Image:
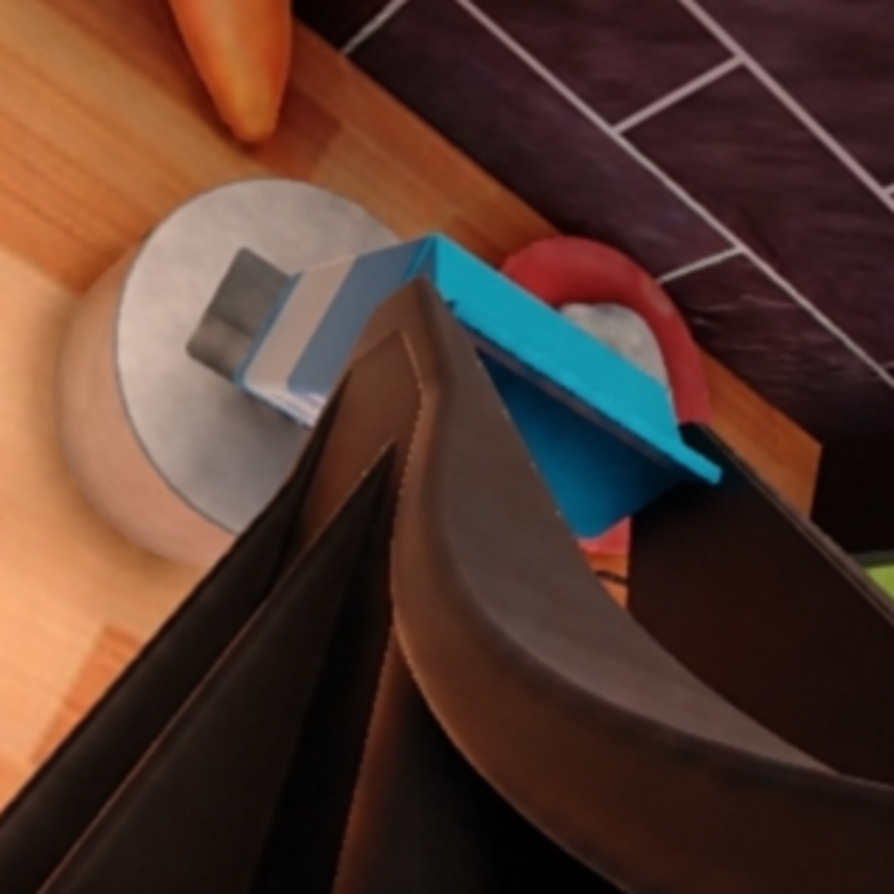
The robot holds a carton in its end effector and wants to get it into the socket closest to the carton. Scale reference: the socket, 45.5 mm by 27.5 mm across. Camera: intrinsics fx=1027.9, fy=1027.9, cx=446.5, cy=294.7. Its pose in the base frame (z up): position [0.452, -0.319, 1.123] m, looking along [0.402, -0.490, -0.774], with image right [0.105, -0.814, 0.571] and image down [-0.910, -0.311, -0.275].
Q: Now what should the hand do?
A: Tilt the carton's rear end 8 deg up in the image and 17 deg farther from the camera, pivoting on its leading end. Move the carton 9 mm up in the image and 3 mm closer to the camera. Then guide it straight in.
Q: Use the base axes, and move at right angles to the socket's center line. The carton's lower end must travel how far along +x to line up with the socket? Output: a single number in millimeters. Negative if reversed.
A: +5
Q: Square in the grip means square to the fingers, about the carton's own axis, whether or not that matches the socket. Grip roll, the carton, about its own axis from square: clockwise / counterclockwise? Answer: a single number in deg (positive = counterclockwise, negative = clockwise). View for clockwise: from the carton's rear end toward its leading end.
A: -5
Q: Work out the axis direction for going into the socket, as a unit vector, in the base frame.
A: [0.00, 0.00, -1.00]
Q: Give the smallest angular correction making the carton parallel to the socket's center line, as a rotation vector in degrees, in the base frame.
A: [9, 16, 0]
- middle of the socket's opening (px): (304, 354)
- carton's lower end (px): (354, 378)
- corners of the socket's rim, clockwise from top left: (241, 243), (409, 357), (366, 464), (182, 352)
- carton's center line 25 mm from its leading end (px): (396, 382)
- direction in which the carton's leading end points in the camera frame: [-0.39, 0.05, 0.92]
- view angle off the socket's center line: 31 deg
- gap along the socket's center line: 8 mm
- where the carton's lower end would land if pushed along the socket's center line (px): (334, 387)
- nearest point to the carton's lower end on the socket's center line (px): (323, 345)
